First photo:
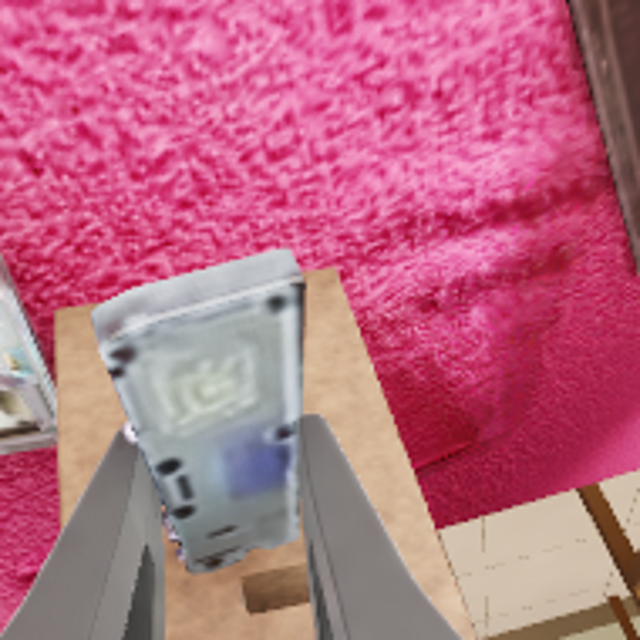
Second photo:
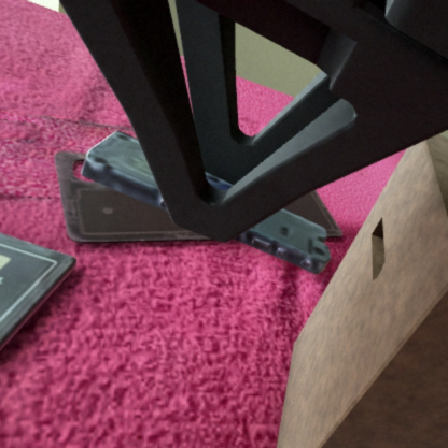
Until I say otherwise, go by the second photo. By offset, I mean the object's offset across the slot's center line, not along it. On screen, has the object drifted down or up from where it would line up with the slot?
Down

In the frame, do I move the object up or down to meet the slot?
up

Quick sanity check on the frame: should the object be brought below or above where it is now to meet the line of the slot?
Above

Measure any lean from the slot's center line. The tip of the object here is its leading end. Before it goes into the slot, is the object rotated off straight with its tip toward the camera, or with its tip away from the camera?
It's rotated with its tip away from the camera.

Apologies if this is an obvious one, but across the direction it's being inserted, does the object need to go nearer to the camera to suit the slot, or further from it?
further

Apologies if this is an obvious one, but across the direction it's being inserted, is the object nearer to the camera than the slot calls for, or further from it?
nearer

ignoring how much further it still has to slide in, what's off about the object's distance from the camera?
it's too close

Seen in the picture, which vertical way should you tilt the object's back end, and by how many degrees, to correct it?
Down, 4°

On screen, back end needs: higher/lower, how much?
Lower, 4°

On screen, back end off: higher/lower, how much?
Higher, 4°
